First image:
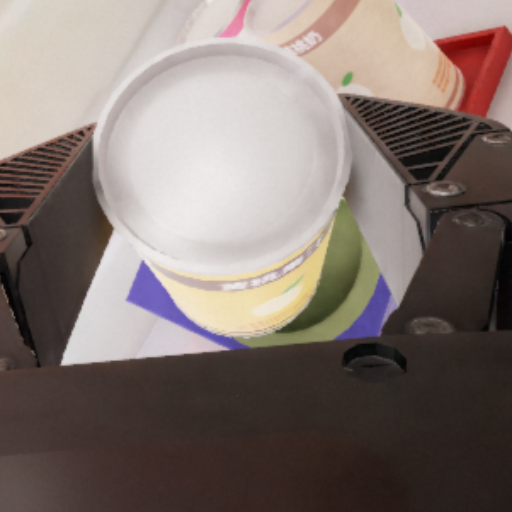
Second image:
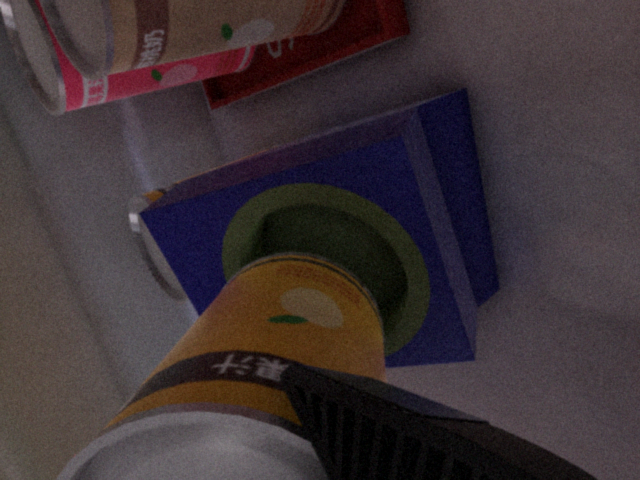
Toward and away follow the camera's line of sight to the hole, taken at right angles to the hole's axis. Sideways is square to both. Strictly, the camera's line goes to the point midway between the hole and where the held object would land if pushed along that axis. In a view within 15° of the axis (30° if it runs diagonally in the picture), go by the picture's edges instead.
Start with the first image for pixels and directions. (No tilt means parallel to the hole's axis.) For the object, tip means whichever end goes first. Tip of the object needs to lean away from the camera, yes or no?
No
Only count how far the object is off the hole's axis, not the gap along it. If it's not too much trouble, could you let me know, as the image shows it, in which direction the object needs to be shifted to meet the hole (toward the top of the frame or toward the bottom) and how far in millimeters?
Toward the top of the frame, 9 mm
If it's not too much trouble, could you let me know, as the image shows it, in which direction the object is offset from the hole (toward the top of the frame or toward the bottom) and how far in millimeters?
Toward the bottom of the frame, 9 mm
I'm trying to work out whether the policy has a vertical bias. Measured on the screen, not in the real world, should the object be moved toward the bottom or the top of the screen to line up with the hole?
Top
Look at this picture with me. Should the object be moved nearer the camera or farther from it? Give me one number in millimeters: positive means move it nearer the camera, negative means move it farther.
+5 mm
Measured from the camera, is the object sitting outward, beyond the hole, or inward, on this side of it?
Outward
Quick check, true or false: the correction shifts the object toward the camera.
True
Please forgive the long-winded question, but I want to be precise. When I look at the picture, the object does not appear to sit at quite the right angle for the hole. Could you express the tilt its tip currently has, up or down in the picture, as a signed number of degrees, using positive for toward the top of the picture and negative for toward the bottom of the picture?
-14°
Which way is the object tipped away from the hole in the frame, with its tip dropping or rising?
dropping
